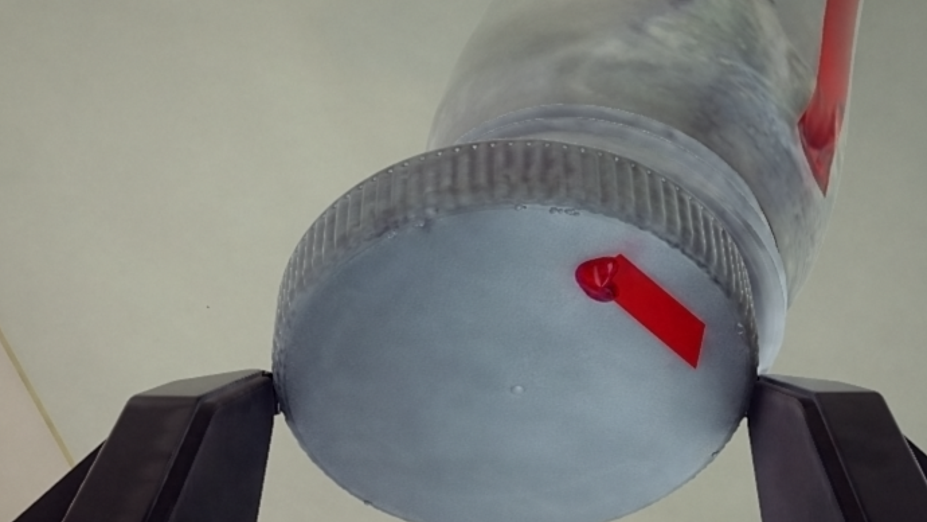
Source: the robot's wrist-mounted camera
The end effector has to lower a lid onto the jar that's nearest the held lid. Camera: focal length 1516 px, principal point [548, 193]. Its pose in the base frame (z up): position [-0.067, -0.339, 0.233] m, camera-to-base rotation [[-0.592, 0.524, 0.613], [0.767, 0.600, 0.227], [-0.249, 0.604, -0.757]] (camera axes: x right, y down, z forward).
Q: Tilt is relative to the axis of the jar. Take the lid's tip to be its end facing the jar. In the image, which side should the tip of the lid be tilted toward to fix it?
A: Right
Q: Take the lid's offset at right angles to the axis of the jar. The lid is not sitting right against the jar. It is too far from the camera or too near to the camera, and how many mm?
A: Too near to the camera, by 3.8 mm.
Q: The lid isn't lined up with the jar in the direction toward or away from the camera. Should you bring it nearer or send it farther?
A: Farther
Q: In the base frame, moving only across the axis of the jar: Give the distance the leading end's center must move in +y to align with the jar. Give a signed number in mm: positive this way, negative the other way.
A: 7.1
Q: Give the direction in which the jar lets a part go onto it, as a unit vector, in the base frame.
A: [0.00, 0.00, -1.00]
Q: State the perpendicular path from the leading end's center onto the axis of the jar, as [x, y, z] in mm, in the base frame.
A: [1.1, 7.1, 0.0]
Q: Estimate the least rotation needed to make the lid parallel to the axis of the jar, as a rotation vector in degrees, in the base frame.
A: [13, 10, 0]
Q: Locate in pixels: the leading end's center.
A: [515, 325]
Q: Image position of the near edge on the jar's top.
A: [638, 161]
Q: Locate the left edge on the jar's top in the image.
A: [402, 235]
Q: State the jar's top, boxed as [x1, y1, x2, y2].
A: [402, 146, 771, 436]
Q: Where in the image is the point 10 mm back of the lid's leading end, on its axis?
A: [517, 393]
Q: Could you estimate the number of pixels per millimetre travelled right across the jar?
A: 8.8
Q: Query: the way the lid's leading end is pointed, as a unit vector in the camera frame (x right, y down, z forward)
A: [-0.03, -0.62, 0.78]
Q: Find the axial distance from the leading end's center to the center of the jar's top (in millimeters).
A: 10.8
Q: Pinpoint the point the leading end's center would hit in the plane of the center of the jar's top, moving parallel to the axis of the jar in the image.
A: [541, 261]
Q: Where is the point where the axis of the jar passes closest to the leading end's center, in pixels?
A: [560, 368]
